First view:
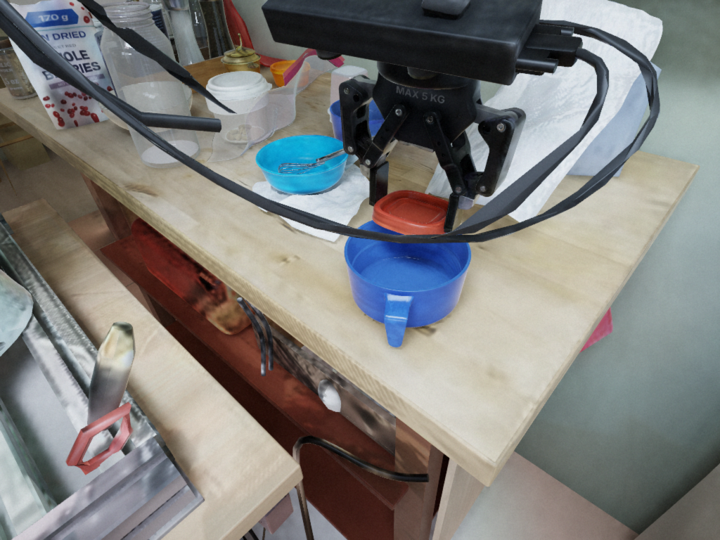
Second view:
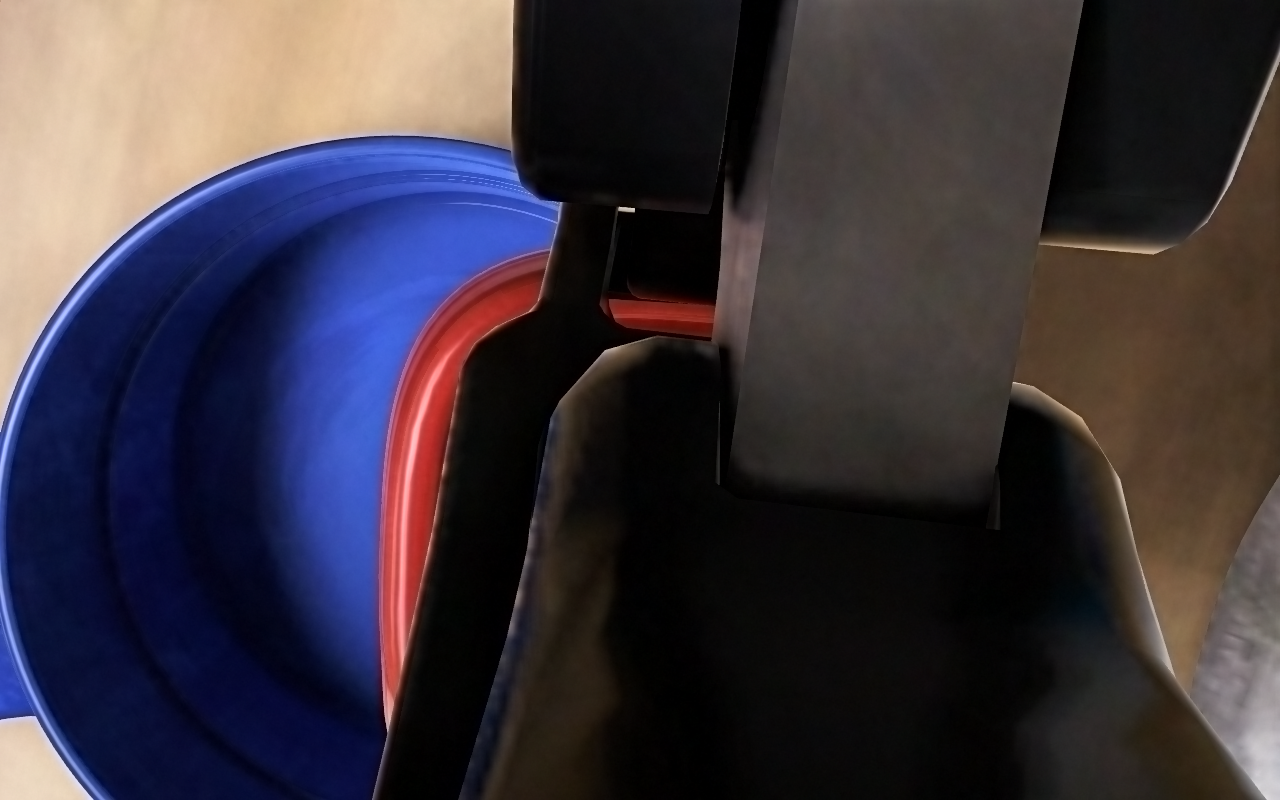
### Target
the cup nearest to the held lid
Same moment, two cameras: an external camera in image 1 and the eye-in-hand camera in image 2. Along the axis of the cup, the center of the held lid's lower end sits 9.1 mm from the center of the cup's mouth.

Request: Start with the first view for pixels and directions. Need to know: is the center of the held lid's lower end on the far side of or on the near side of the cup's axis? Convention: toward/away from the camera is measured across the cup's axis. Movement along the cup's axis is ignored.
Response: Far side
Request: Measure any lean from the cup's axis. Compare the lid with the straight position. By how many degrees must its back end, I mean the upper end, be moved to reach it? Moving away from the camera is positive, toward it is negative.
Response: -7°
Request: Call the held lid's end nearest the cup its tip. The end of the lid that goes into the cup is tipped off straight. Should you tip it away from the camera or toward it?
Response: away
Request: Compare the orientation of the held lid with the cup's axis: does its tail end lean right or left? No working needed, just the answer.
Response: Right
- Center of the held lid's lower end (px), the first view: (414, 218)
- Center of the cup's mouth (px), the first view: (406, 248)
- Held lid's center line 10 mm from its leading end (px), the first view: (416, 208)
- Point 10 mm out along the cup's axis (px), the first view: (407, 238)
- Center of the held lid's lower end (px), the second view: (662, 545)
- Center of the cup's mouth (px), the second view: (409, 566)
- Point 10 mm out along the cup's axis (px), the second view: (394, 592)
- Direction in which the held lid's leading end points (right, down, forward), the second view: [-0.13, -0.23, 0.96]
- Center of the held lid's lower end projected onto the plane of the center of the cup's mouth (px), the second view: (662, 524)
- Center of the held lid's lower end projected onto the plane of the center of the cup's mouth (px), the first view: (414, 227)
